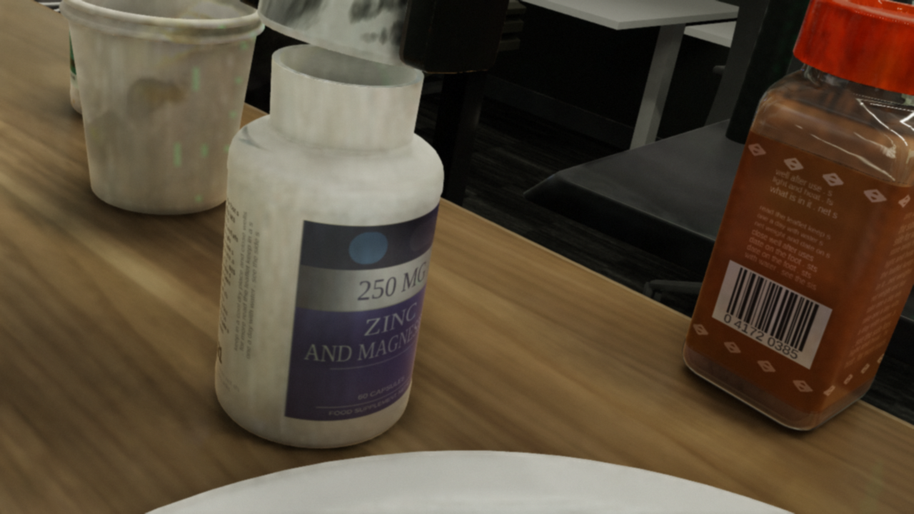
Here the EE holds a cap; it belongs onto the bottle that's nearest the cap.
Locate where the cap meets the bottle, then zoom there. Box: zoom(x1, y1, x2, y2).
zoom(210, 0, 510, 300)
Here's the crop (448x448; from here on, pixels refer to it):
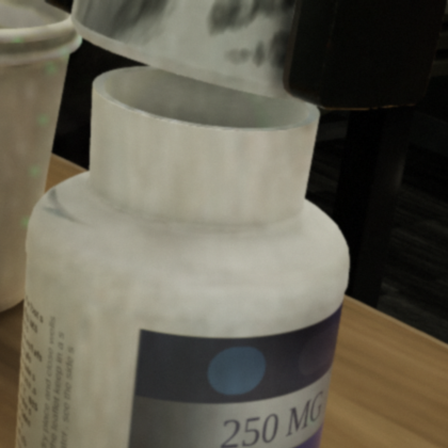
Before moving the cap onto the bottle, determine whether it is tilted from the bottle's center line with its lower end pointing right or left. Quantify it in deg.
7 deg left
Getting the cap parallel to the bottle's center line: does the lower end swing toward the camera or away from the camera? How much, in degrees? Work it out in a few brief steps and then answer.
If it were straight, the cap would be seen about 77° from end-on
It's seen about 83° from end-on
Its upper end leans 83 - 77 = 6° away from the camera, so its lower end points toward the camera
Answer: 6 deg away
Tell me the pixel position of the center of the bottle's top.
x=207, y=96
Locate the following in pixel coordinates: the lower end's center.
x=211, y=66
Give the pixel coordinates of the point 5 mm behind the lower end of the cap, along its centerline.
x=219, y=29
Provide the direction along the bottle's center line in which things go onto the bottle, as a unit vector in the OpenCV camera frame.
[-0.16, 0.89, 0.43]
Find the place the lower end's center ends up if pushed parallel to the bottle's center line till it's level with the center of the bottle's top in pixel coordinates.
x=208, y=95
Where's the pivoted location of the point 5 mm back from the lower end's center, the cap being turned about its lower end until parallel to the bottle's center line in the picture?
x=215, y=29
